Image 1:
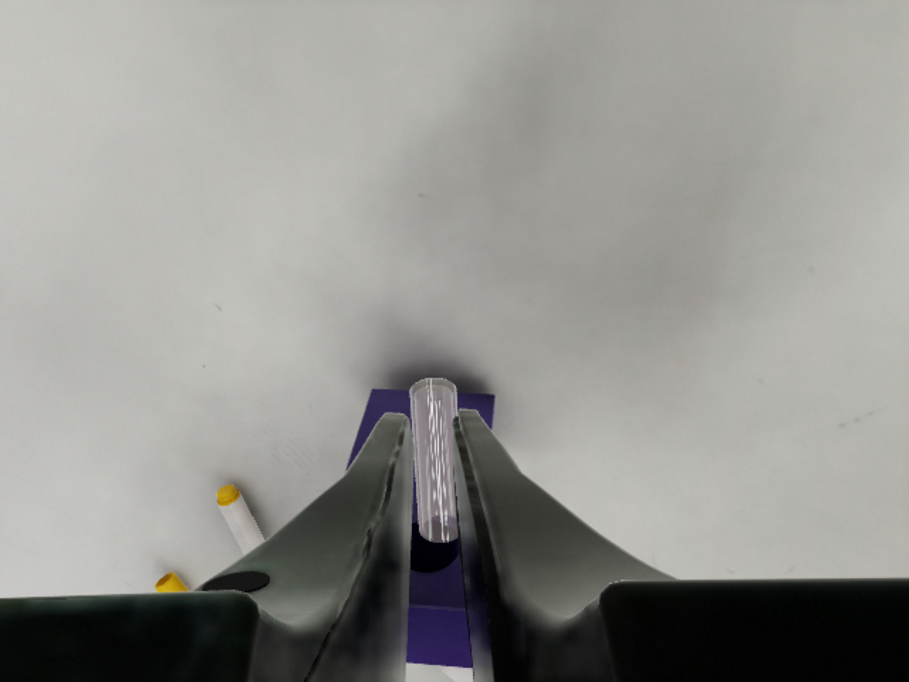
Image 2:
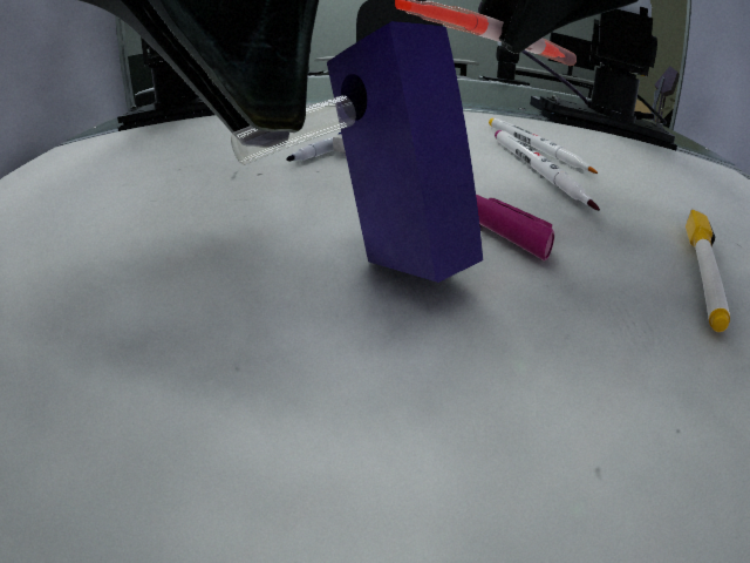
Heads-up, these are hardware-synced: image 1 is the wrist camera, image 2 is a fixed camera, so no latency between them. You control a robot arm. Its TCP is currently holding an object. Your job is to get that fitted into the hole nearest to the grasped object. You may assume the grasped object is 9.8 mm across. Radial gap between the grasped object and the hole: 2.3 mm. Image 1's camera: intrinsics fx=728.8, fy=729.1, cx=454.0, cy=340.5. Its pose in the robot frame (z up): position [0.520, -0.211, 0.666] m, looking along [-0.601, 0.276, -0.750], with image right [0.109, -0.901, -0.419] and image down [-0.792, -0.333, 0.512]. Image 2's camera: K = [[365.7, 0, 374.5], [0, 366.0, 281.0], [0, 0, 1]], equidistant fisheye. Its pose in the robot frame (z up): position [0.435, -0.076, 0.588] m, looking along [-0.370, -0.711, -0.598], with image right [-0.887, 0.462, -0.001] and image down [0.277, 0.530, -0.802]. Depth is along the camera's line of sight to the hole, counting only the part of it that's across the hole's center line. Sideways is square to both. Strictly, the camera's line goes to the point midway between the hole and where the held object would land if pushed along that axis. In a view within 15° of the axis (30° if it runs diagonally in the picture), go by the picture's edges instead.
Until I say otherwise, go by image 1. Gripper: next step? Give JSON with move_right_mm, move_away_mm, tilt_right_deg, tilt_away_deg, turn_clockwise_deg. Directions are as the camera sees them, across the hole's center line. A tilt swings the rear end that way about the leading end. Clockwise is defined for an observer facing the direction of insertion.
{"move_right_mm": -3.3, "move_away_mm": -3.0, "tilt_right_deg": 1, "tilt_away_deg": -8, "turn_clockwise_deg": 0}
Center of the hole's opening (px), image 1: (427, 545)
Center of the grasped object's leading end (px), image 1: (441, 527)
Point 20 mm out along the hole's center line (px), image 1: (423, 478)
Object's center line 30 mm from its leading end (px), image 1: (434, 409)
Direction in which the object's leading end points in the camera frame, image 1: [0.04, 0.90, 0.43]
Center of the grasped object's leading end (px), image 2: (345, 111)
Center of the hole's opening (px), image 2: (353, 97)
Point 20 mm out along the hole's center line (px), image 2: (290, 105)
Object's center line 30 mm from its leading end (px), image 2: (254, 142)
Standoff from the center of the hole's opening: 2 mm
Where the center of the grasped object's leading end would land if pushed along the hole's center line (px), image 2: (350, 110)
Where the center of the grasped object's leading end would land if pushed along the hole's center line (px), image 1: (441, 533)

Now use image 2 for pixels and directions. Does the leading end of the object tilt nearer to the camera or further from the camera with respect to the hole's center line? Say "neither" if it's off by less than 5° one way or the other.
neither
